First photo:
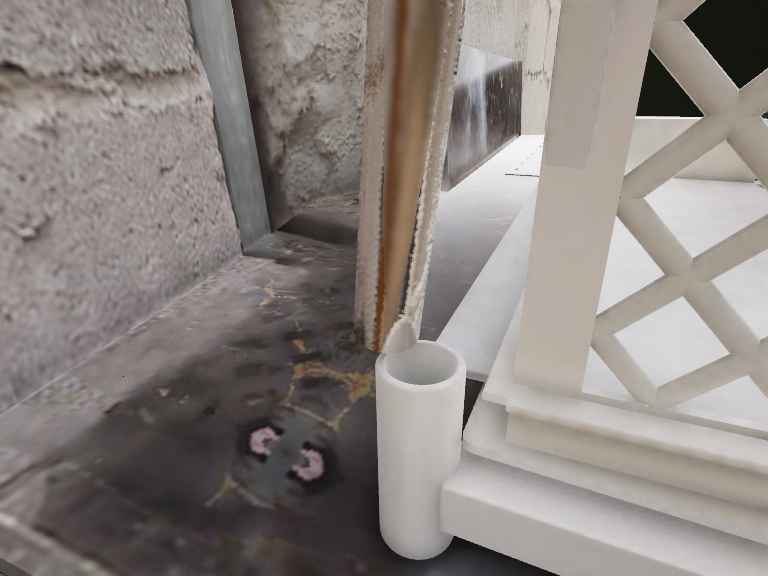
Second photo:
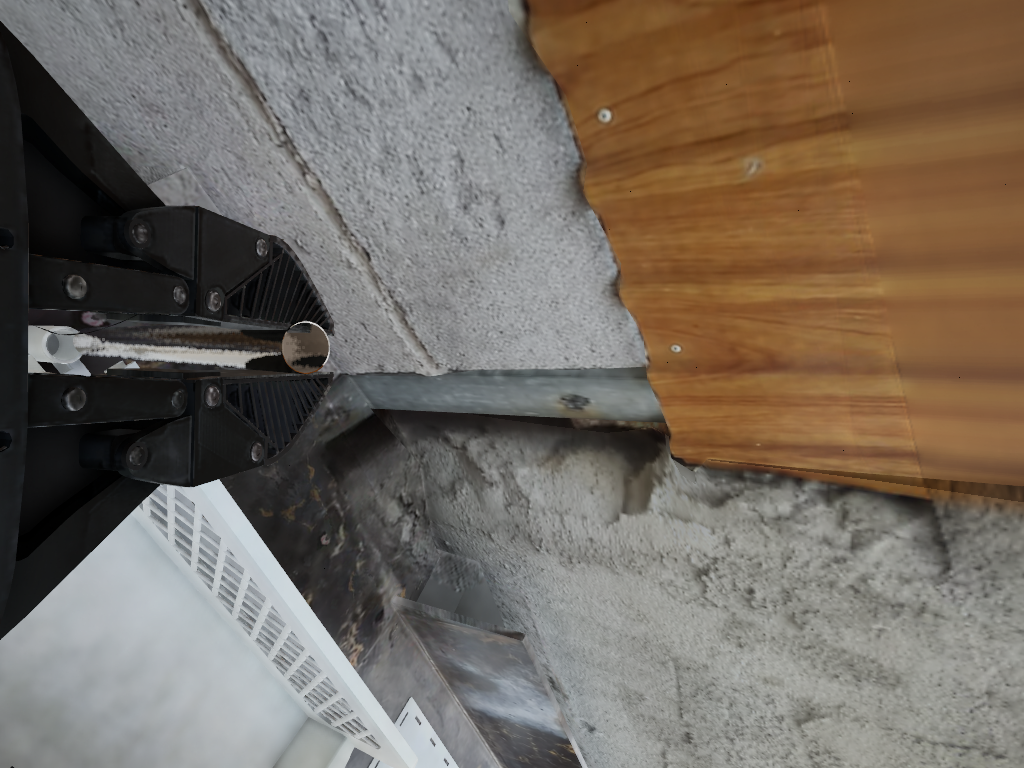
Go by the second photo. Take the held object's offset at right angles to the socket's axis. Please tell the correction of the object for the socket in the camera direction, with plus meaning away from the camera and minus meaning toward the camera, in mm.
-11 mm

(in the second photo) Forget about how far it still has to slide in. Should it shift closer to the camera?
Yes

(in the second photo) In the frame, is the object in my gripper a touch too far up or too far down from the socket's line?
up

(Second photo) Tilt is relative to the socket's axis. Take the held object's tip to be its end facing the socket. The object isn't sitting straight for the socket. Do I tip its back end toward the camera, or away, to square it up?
Away

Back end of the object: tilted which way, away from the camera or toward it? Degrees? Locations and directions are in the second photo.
Toward the camera, 10°
